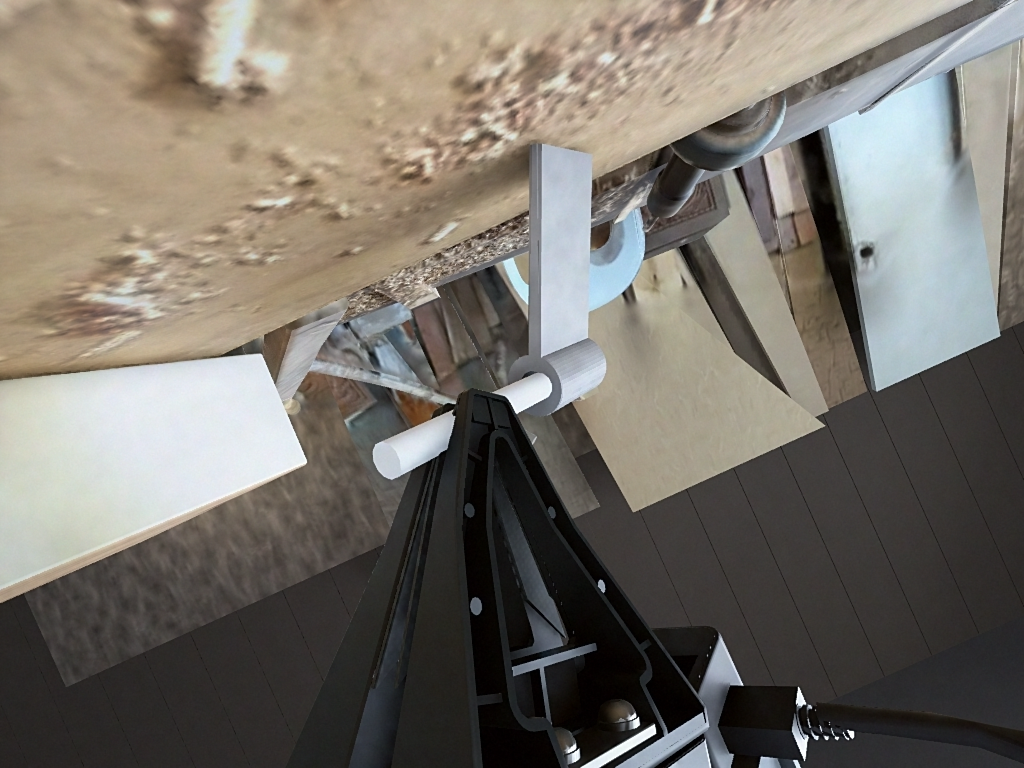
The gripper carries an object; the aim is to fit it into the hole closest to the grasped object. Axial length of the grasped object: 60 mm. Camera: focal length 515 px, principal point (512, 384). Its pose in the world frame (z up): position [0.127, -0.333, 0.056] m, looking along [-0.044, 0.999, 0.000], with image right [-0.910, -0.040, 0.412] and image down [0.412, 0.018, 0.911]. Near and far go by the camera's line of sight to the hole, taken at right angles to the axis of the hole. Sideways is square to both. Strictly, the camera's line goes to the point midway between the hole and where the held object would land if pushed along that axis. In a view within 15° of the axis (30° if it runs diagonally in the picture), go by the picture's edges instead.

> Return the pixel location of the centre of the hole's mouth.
(533, 386)

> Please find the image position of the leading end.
(540, 385)

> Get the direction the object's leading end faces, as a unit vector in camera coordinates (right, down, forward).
[0.55, -0.24, 0.80]

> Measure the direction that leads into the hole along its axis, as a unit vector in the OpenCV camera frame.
[0.57, -0.26, 0.78]

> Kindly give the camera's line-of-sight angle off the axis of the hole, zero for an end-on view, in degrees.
36 degrees

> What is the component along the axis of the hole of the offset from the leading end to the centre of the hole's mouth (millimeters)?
2.7 mm

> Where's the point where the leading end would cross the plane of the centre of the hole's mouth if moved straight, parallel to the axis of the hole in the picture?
(544, 383)

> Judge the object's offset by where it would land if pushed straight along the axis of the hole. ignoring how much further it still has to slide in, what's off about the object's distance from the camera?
it's too close

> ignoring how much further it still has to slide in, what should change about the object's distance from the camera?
make it farther

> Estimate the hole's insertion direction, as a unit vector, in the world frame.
[-0.65, 0.76, 0.00]

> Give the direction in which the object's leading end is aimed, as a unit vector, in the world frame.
[-0.64, 0.77, 0.00]

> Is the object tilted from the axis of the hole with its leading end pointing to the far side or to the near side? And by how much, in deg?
Far side, 1 degree

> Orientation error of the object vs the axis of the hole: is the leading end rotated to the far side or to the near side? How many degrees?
Far side, 1 degree

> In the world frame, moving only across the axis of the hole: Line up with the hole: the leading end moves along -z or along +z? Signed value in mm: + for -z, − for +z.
+0.6
